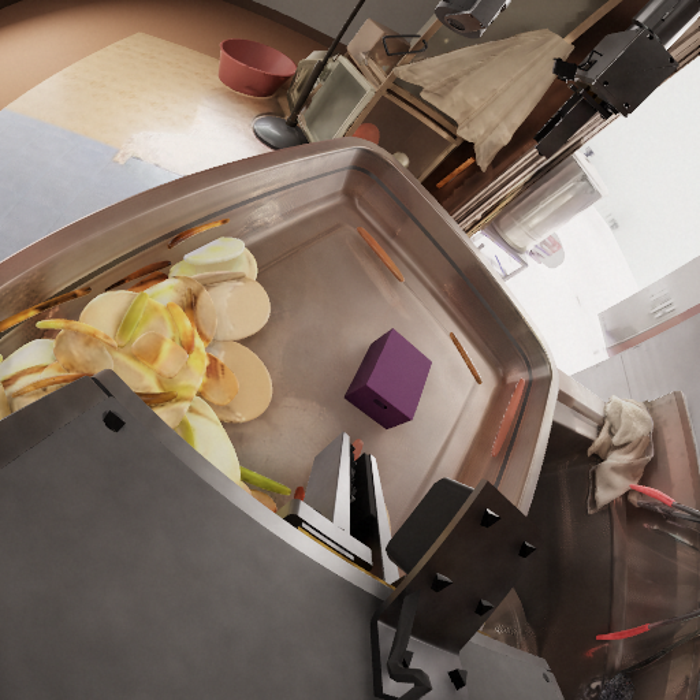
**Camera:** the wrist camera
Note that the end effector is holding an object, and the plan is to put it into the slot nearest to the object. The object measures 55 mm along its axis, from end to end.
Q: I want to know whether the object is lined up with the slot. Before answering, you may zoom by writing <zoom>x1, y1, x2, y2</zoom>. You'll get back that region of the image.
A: <zoom>310, 330, 450, 470</zoom>
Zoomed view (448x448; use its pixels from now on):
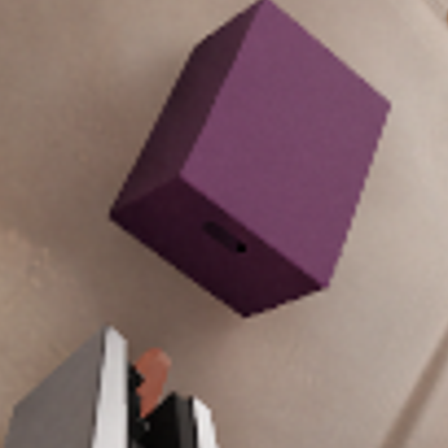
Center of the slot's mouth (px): (224, 237)
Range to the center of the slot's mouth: 19.6 cm
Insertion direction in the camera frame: [0.38, -0.69, 0.62]
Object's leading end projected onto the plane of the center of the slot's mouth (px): (207, 247)
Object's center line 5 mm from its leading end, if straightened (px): (149, 376)
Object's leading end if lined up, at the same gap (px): (177, 343)
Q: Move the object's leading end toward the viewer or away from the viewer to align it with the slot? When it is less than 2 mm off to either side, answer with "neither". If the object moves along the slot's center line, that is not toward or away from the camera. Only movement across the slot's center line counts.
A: Toward
